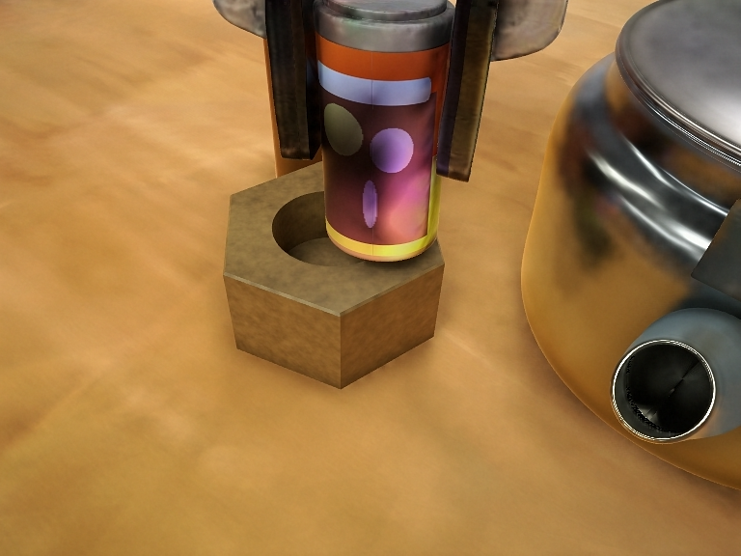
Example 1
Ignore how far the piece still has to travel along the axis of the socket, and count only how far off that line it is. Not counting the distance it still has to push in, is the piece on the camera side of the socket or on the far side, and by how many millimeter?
On the camera side, 4.4 mm.

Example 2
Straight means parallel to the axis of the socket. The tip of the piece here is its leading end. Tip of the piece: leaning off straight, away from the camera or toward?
Toward

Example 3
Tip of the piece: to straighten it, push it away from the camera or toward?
Away

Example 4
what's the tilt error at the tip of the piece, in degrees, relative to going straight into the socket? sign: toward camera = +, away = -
+5°

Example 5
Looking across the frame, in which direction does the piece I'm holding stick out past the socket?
To the right.
